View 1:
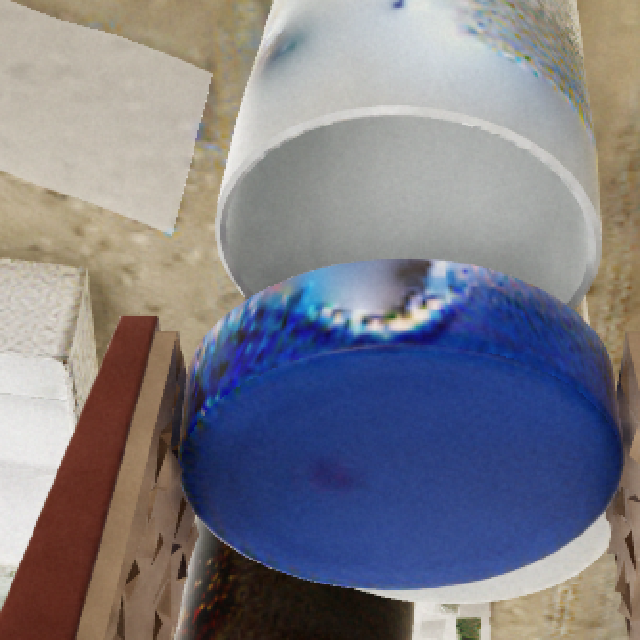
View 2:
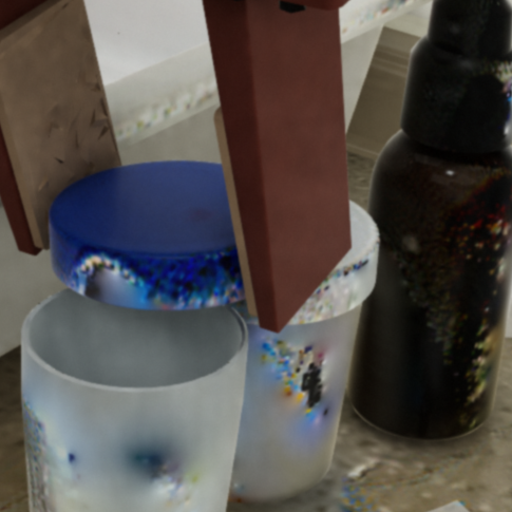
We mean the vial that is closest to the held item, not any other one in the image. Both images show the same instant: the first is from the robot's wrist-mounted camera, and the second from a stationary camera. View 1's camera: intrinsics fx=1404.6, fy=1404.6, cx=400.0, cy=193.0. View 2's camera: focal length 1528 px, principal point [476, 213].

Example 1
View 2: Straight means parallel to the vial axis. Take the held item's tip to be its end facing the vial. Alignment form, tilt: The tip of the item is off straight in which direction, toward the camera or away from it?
The tip is off straight by 2° toward the camera.
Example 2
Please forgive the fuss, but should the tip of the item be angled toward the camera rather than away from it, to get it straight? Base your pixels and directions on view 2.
No
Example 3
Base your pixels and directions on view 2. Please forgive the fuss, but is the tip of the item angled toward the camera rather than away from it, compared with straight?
Yes
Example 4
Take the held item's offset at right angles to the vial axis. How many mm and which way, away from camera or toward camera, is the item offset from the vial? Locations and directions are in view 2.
7.9 mm away from the camera.
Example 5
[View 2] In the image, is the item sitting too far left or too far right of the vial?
Right
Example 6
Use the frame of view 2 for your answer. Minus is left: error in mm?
5.7 mm
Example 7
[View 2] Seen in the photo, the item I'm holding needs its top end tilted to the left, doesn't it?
No
